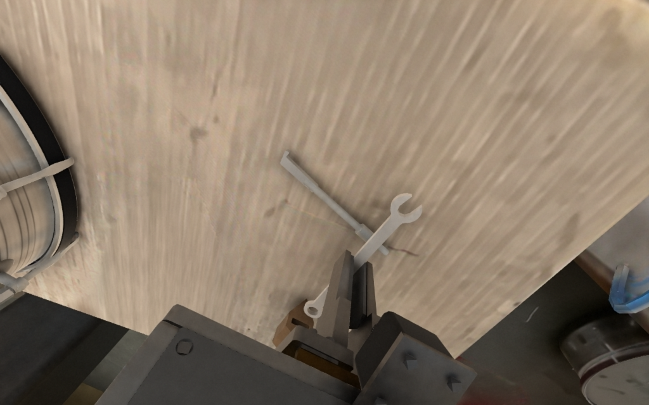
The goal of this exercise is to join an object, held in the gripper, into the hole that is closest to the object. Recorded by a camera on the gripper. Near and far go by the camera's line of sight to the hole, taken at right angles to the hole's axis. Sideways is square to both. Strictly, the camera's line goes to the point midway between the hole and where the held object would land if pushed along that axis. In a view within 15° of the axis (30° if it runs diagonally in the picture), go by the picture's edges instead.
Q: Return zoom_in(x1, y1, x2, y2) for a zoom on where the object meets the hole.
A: zoom_in(230, 280, 330, 380)
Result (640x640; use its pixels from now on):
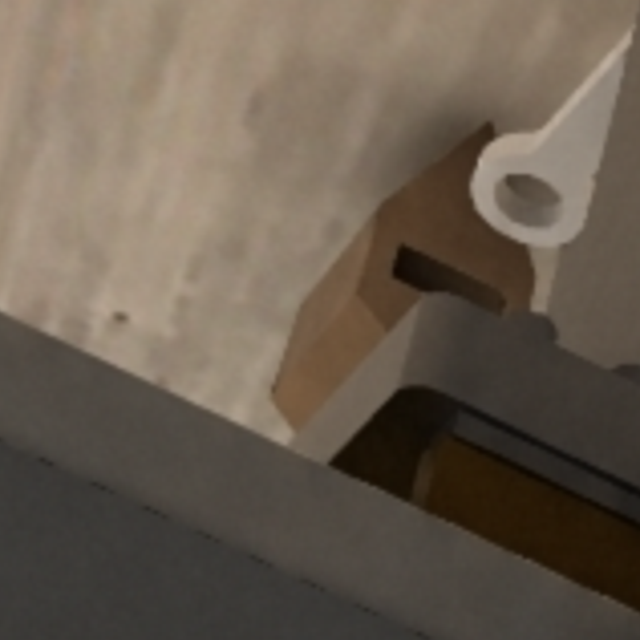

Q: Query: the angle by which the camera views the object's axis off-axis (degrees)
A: 40

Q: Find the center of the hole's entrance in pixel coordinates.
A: (449, 285)

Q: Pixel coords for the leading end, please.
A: (505, 220)

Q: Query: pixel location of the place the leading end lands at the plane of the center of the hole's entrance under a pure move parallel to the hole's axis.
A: (436, 298)

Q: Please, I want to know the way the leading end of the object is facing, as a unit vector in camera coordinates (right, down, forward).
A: [-0.49, 0.72, 0.49]

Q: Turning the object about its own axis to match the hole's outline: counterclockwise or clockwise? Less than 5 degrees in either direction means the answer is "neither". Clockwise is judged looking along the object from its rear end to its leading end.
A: counterclockwise

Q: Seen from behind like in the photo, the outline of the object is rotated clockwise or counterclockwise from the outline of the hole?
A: clockwise

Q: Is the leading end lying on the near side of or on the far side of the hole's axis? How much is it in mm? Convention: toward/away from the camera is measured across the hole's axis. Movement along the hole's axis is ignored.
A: 2.9 mm to the near side

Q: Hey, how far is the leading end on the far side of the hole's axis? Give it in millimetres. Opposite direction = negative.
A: -2.9
